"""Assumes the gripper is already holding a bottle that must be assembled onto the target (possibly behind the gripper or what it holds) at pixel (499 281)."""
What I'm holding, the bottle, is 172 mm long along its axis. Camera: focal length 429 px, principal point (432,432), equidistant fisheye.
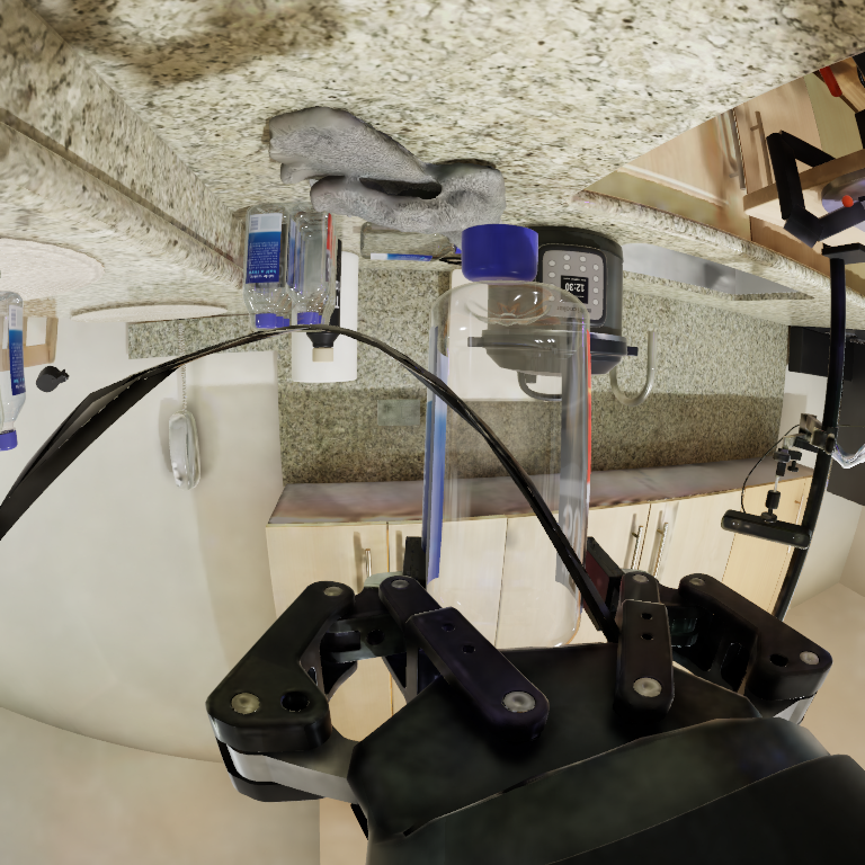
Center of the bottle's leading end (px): (507,303)
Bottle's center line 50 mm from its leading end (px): (506,423)
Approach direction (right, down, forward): [0.02, -0.98, -0.20]
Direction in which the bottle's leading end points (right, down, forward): [0.04, -1.00, 0.07]
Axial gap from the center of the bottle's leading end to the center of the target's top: 8 mm
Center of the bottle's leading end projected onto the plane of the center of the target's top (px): (508,283)
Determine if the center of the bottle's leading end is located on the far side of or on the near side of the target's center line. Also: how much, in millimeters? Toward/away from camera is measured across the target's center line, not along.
Can't tell exactly from this view: somewhere between 2 mm to the near side and 11 mm to the far side. A closer look or another angle would help.
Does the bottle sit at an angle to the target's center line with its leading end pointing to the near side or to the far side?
Far side
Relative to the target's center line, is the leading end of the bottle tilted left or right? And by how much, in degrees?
Left, 1°
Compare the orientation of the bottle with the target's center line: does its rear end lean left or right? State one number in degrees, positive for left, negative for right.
-1
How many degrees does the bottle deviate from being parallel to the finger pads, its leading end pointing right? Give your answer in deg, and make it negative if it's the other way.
0
